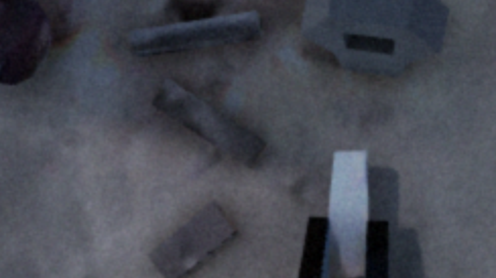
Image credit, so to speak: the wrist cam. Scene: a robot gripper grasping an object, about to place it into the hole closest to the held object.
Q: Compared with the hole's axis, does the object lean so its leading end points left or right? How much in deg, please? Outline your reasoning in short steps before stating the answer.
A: Leading end at [351, 149]
30 mm back along its center line: [348, 237]
If it were straight, that would be at [335, 237]
The difference has a component of 12.6 px right
At about 2.98 px/mm, that's 12.6 / 2.98 = 4.2 mm
Its tail end leans asin(4.2 / 30) = 8° that way, so its leading end points left
Answer: 8° left
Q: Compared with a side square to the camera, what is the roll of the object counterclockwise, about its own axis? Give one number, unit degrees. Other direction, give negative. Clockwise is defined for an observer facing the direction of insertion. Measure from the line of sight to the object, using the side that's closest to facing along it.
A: 1
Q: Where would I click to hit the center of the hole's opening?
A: [369, 44]
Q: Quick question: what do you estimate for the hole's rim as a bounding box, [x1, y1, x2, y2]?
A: [342, 32, 395, 54]
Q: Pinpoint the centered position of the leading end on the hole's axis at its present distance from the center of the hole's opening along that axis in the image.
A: [350, 149]
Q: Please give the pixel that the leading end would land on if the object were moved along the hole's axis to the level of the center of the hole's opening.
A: [370, 42]
